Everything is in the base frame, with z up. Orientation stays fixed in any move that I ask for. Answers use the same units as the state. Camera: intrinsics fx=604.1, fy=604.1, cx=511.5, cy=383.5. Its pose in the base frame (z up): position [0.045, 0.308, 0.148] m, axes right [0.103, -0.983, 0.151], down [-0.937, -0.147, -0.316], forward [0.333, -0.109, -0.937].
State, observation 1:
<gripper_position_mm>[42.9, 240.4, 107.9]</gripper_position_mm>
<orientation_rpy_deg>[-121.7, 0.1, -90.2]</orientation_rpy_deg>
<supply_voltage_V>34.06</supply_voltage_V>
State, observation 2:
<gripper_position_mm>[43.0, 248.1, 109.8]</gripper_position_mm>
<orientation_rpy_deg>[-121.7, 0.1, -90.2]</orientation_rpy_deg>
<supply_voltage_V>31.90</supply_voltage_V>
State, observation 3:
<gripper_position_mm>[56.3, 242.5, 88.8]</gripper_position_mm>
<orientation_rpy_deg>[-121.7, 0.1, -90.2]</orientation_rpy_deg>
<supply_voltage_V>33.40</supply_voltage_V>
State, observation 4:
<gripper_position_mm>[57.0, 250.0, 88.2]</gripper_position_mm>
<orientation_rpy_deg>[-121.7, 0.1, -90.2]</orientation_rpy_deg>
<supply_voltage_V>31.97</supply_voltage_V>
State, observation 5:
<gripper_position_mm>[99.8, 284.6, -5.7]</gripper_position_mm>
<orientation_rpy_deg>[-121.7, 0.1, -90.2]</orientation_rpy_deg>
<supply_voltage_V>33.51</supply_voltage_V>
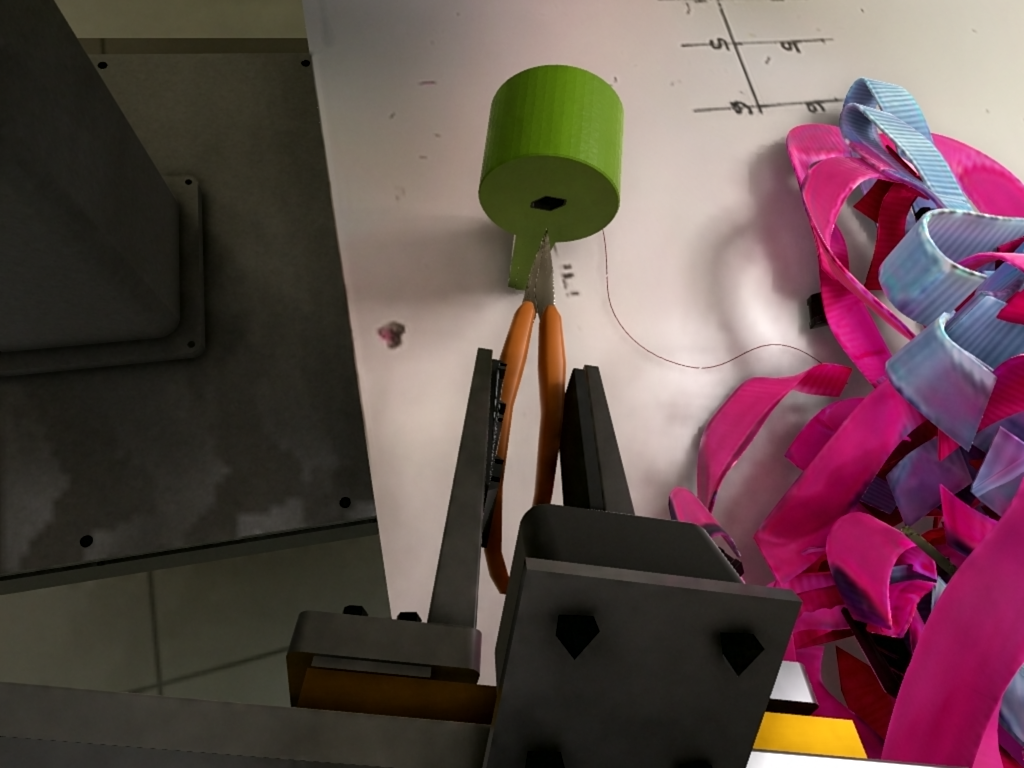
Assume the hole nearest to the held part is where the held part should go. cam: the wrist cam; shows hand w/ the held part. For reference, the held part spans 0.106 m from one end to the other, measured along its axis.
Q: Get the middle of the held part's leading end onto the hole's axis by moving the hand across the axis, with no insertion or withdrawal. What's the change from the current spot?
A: [0.0, -0.3, -3.2]
